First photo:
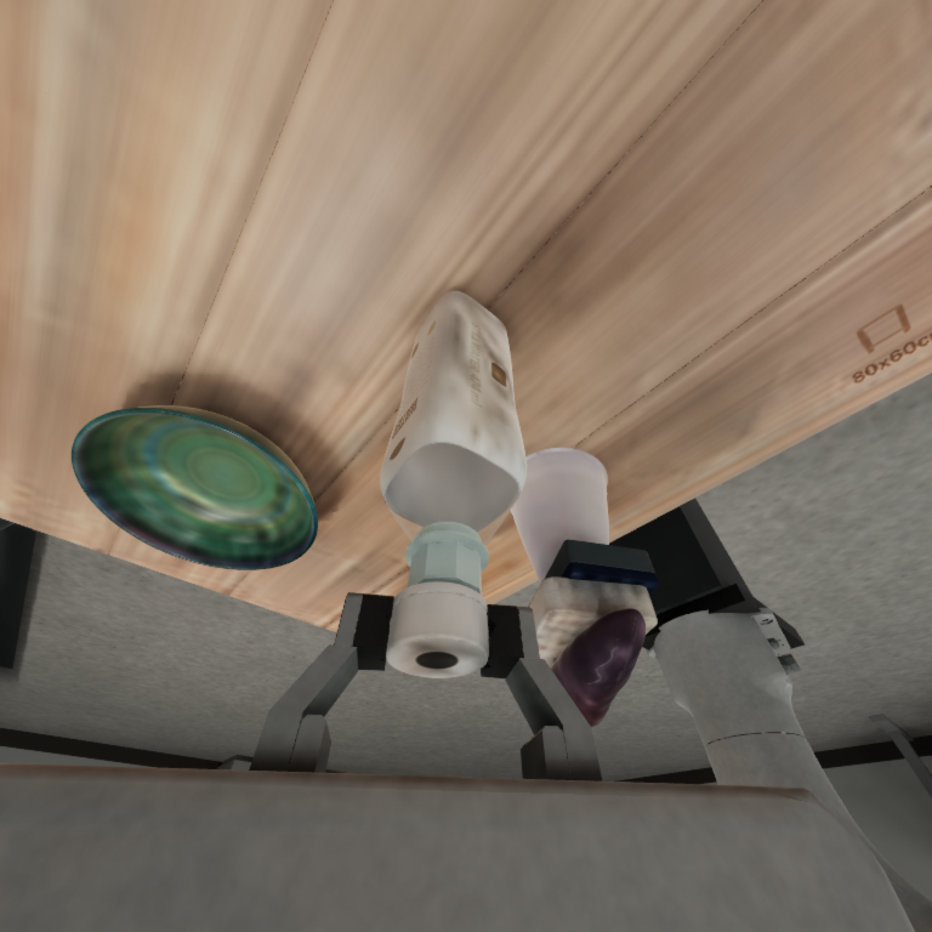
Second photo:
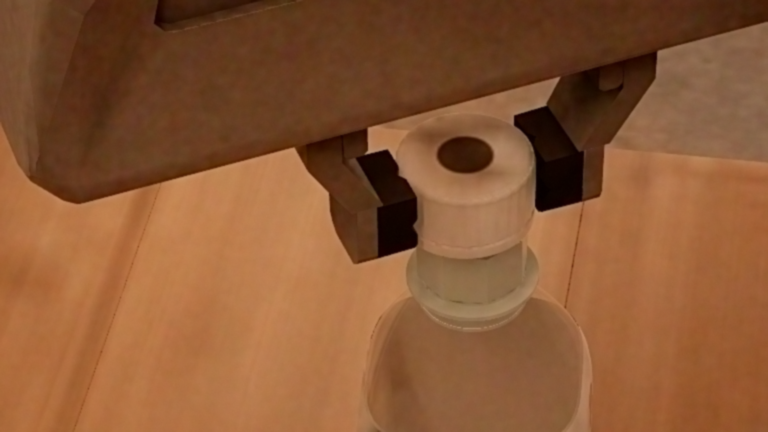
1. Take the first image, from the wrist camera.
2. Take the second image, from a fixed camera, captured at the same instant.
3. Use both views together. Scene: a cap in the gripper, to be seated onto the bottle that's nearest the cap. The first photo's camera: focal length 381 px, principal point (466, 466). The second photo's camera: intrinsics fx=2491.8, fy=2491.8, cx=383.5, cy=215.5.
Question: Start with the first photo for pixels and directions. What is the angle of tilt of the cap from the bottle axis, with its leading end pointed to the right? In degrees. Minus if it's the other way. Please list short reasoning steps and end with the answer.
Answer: Leading end at (439, 606)
10 mm back along its center line: (438, 636)
If it were straight, that would be at (437, 636)
The difference has a component of 0.6 px to the right
At about 3.17 px/mm, that's 0.6 / 3.17 = 0.2 mm
Its rear end leans asin(0.2 / 10) = 1° that way, so its leading end points to the left
Answer: -1
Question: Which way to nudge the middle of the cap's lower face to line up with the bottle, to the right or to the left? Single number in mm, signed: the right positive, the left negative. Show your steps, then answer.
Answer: Leading end at (439, 606), bottle at (445, 597)
Gap along the axis ≈ 3.3 mm
Pushed straight on, it lands at (440, 597)
Its miss has a component of 4.5 px to the left
Scale that way ≈ 2.93 px/mm
Offset = 4.5 / 2.93 = 1.5 mm
Answer: +1.5
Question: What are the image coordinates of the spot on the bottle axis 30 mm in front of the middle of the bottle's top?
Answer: (439, 695)
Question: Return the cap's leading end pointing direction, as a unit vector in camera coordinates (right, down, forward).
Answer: [0.00, -0.67, 0.74]
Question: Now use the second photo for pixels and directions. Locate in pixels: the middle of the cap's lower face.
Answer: (465, 213)
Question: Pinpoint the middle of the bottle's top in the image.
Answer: (471, 221)
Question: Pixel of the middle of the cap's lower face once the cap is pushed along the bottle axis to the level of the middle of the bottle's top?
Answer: (465, 223)
